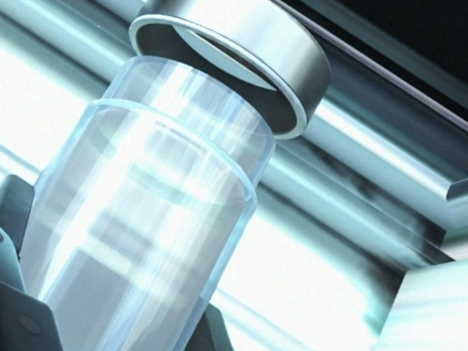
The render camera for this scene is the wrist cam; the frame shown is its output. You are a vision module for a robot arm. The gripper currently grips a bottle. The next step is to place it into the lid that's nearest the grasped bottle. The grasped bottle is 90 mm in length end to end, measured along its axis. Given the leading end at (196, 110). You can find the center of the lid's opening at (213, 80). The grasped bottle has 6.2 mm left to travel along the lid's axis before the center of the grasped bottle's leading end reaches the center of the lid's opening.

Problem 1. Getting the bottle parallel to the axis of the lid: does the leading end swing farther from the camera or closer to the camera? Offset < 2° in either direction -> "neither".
Closer
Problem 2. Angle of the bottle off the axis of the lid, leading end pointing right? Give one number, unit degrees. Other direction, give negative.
-1.4
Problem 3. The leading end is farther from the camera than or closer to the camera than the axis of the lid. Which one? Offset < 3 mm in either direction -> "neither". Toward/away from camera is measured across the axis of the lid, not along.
Farther
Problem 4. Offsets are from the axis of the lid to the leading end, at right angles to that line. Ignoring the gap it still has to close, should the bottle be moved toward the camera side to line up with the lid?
Yes
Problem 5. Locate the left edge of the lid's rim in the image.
(135, 32)
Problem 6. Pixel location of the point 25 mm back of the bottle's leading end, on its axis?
(142, 205)
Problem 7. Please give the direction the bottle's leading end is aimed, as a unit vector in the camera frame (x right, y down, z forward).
[0.48, -0.76, 0.44]
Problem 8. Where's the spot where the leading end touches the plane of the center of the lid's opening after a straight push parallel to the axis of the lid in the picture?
(210, 87)
